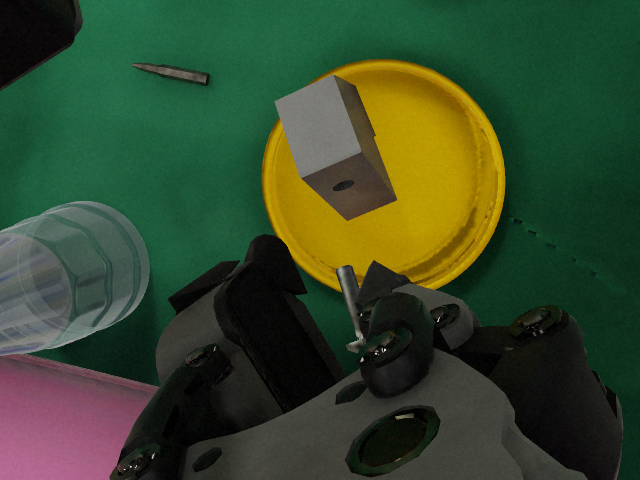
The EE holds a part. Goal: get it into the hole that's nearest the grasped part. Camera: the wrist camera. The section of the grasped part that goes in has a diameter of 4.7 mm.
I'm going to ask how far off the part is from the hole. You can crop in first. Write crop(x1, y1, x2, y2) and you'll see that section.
crop(210, 140, 400, 330)
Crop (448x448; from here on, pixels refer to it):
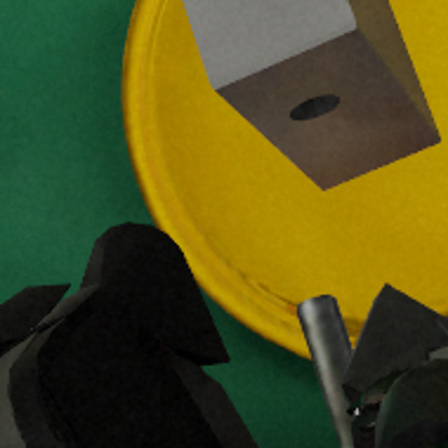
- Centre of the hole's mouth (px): (314, 107)
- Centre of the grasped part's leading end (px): (314, 299)
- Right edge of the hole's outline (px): (340, 99)
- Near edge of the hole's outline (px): (312, 98)
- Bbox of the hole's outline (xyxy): [289, 94, 340, 120]
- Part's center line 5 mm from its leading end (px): (327, 341)
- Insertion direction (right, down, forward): [-0.30, -0.90, 0.31]
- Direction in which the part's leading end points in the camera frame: [-0.31, -0.93, 0.19]
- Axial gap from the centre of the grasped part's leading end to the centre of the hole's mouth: 23.1 mm
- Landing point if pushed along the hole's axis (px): (253, 120)
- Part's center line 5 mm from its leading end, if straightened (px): (328, 340)
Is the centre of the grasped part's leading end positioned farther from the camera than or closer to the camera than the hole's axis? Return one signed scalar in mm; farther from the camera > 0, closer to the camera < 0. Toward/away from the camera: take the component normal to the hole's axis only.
-2.6
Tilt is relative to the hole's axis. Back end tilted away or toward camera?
away
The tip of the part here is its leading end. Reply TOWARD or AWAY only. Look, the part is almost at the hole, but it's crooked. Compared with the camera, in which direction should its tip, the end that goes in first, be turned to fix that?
AWAY
